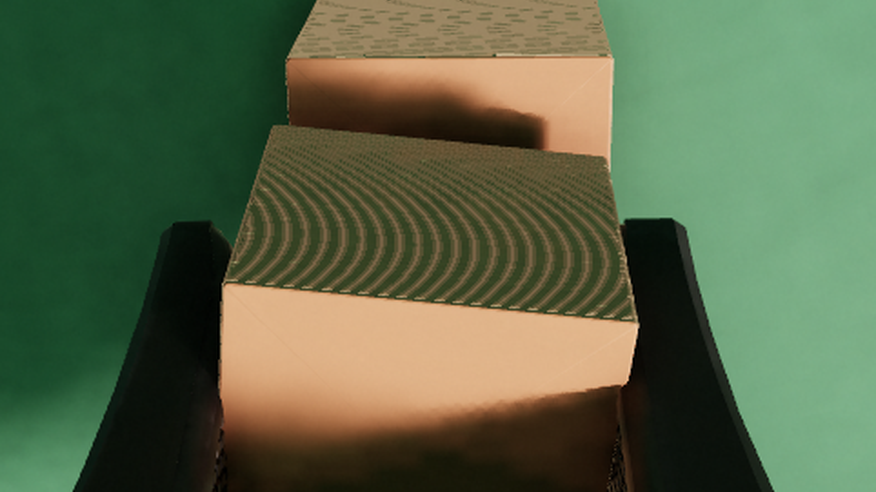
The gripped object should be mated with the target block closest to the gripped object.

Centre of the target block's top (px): (450, 205)
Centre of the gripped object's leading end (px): (425, 279)
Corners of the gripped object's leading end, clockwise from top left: (272, 122), (608, 155), (563, 422), (259, 392)
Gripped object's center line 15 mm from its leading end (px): (419, 365)
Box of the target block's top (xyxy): [282, 54, 615, 344]
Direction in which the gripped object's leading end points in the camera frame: [0.04, -0.47, 0.88]
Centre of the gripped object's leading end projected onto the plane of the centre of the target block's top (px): (427, 260)
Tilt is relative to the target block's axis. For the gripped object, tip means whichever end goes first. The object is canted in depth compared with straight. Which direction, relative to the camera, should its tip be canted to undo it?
Away from the camera
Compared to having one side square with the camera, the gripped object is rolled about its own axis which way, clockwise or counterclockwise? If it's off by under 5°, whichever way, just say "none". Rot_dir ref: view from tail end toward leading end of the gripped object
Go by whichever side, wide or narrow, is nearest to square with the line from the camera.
none
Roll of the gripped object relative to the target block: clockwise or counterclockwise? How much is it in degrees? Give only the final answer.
7° clockwise
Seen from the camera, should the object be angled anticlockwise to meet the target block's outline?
Yes
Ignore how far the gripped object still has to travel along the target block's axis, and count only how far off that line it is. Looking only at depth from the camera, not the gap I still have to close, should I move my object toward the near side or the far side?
Toward the near side.
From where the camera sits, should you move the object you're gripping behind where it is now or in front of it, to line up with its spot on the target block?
In front
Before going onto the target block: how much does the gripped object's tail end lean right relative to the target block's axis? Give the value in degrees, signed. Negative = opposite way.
1
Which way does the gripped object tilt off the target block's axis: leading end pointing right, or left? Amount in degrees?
1° left
